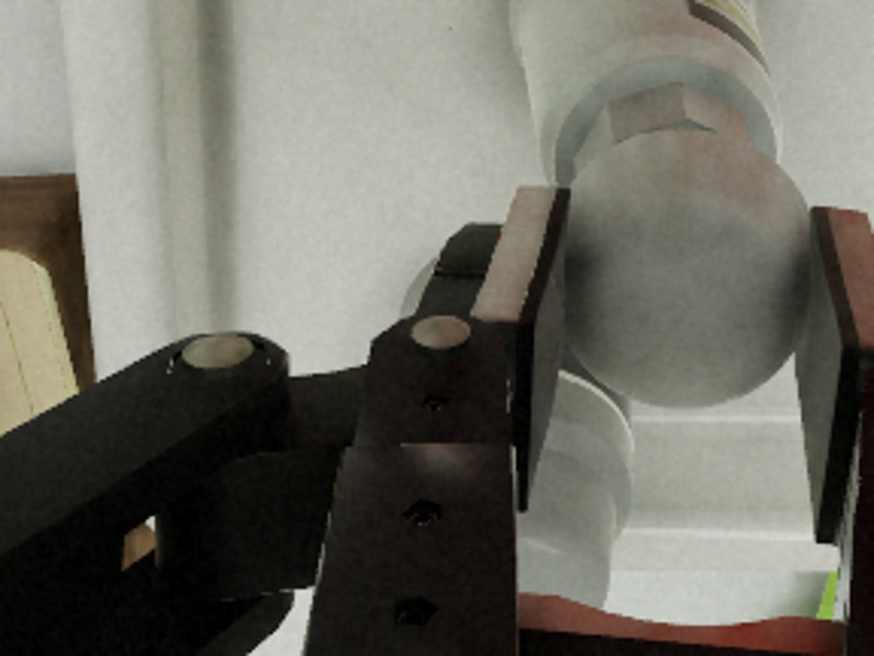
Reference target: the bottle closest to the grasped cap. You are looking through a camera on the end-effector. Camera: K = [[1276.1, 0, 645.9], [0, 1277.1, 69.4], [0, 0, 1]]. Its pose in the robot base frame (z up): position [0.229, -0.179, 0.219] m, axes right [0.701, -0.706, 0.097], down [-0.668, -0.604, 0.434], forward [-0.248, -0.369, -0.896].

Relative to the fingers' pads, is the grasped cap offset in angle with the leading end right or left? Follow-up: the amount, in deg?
0°
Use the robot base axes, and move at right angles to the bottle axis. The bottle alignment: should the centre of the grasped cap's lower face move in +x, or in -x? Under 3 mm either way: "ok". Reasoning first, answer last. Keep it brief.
Move right ≈ 0.1 mm, along [0.83, -0.56, 0.00]
Move away from the camera ≈ 3.6 mm, along [-0.56, -0.83, 0.00]
x: 0.1 × 0.83 + 3.6 × -0.56 = -1.9 mm
Answer: ok
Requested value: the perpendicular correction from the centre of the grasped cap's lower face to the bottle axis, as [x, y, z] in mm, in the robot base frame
[-1.9, -3.0, 0.0]
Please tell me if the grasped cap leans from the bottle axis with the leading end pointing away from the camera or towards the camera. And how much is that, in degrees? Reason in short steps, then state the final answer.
Leading end at (683, 245)
10 mm back along its center line: (681, 291)
If it were straight, that would be at (694, 293)
The difference has a component of 4.2 px towards the camera
At about 7.01 px/mm, that's 4.2 / 7.01 = 0.6 mm
Its tail end leans asin(0.6 / 10) = 3° that way, so its leading end points away from the camera
Answer: 3° away
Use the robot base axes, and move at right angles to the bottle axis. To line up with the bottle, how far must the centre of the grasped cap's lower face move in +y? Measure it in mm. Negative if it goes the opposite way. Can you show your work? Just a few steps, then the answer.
Move right ≈ 0.1 mm, along [0.83, -0.56, 0.00]
Move away from the camera ≈ 3.6 mm, along [-0.56, -0.83, 0.00]
y: 0.1 × -0.56 + 3.6 × -0.83 = -3.0 mm
Answer: -3.0
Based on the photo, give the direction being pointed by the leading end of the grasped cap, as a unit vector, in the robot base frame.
[0.08, -0.13, -0.99]
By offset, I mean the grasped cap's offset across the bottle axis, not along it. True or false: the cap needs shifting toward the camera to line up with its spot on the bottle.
False
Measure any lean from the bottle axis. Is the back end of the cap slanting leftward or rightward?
It slants leftward.
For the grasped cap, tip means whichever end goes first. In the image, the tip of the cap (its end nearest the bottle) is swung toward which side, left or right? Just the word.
right
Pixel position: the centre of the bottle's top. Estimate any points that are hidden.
(675, 204)
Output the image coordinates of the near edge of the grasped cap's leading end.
(659, 130)
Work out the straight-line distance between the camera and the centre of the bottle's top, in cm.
17.4 cm
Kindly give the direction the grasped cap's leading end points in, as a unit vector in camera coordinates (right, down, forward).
[0.05, -0.41, 0.91]
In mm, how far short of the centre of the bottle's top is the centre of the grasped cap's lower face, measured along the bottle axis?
15.1 mm
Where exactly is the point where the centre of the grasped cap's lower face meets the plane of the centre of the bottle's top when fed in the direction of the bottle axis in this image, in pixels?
(669, 182)
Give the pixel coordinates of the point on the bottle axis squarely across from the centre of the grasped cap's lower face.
(689, 268)
